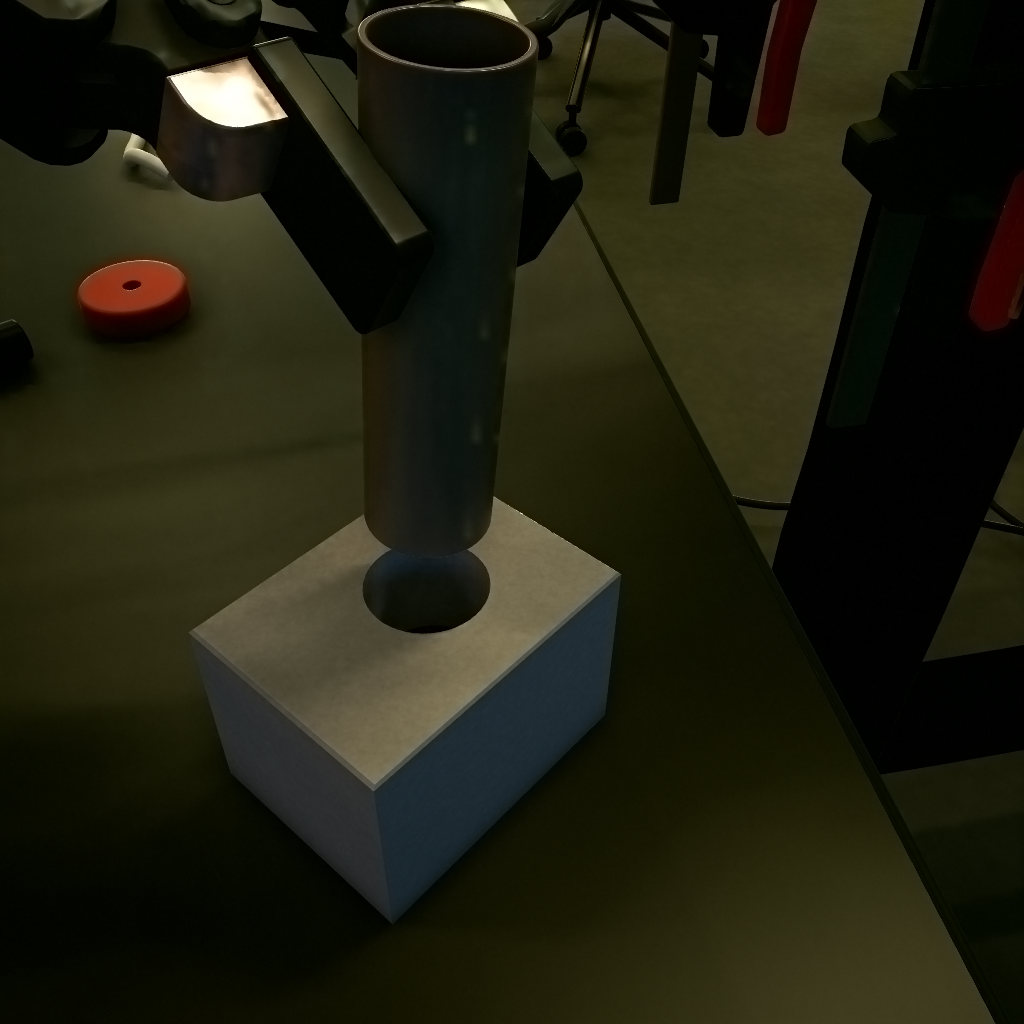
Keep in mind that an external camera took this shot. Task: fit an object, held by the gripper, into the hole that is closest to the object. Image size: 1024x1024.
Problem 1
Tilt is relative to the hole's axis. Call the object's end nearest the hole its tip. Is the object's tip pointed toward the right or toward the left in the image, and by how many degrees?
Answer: Toward the left, 4°

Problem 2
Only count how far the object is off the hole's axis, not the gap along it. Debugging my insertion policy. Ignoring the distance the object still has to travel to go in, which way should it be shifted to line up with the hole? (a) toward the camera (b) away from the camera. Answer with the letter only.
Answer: a

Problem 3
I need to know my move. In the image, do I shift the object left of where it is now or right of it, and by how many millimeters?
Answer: Left of it, 1.2 mm
